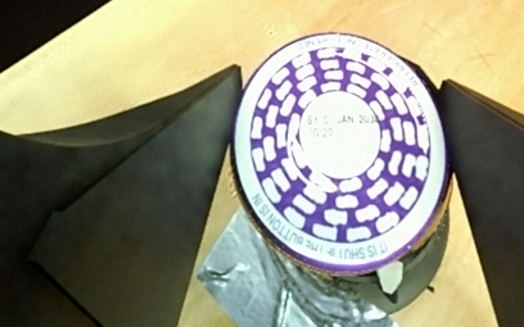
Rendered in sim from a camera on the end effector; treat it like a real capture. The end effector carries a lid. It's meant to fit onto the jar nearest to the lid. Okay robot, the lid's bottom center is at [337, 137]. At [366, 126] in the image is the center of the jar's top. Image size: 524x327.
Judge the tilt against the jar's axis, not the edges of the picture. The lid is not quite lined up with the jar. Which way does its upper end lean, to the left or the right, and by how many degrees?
To the right, 6°
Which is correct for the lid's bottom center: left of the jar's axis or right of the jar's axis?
left
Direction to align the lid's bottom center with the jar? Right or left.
right
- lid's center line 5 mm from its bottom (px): [339, 133]
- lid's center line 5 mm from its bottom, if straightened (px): [337, 133]
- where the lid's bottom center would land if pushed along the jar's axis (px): [337, 143]
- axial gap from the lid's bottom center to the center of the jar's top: 7.4 mm
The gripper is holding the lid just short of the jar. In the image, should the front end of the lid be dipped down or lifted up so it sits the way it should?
down
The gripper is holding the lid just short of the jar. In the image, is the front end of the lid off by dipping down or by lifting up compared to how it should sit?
up
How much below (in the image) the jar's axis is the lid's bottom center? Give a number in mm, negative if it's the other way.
+5.2
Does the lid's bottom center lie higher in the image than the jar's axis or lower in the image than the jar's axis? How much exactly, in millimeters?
5.2 mm lower
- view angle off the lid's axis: 14°
